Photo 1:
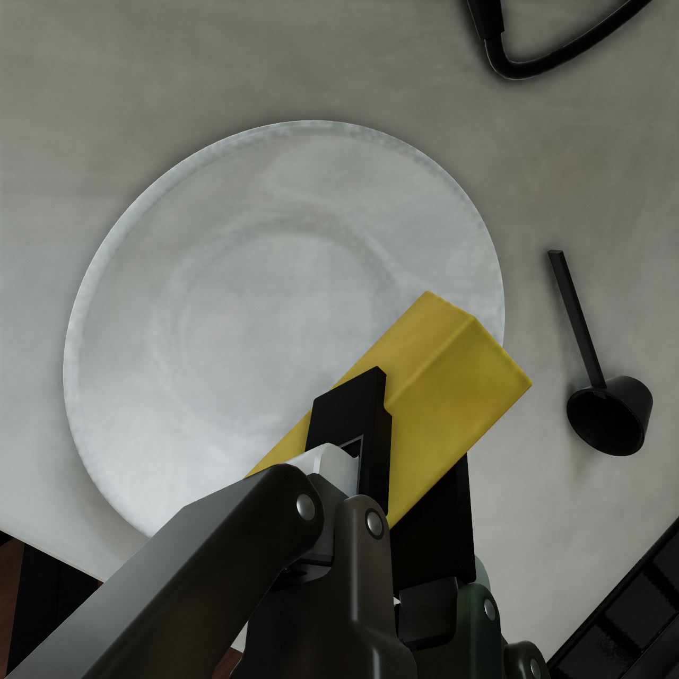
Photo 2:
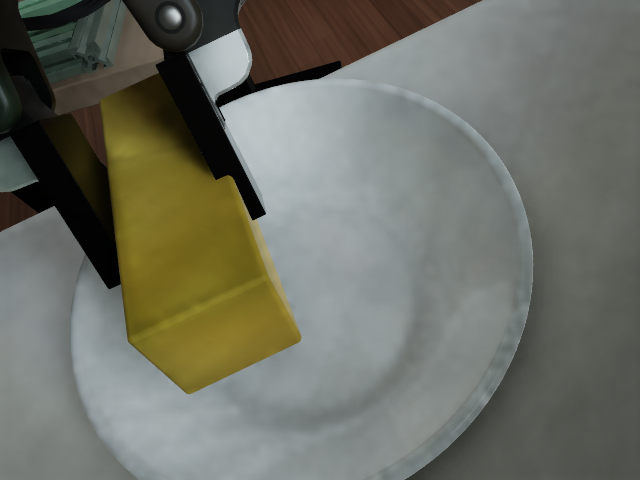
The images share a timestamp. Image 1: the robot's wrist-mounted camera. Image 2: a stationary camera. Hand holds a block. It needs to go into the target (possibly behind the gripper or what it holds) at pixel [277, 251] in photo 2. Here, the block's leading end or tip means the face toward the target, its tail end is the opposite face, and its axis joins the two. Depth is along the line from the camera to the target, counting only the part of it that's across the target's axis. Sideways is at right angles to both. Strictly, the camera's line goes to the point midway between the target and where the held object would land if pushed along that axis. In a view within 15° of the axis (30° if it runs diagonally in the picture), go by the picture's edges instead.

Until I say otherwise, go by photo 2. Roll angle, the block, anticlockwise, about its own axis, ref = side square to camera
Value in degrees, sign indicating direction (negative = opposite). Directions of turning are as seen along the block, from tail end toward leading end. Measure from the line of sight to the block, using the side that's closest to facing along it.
-14
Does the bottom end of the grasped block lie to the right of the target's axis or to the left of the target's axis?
left
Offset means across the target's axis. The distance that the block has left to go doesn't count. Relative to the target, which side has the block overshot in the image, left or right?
Left
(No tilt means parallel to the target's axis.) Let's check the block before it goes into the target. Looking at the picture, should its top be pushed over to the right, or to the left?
Left
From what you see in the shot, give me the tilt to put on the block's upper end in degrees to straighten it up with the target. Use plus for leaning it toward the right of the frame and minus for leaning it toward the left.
-3°
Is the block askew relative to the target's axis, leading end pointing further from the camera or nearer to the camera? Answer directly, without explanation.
nearer
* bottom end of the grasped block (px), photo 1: (353, 424)
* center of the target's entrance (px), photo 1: (318, 366)
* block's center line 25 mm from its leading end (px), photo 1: (387, 470)
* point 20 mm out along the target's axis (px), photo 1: (345, 393)
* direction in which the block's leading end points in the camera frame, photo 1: [-0.31, -0.33, 0.89]
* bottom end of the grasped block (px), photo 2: (208, 238)
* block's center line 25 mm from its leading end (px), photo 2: (164, 176)
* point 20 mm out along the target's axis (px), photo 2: (250, 213)
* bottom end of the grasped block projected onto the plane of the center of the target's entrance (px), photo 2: (228, 260)
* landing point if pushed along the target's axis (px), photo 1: (337, 406)
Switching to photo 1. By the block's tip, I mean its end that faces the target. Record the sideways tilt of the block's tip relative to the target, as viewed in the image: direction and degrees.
Right, 4°
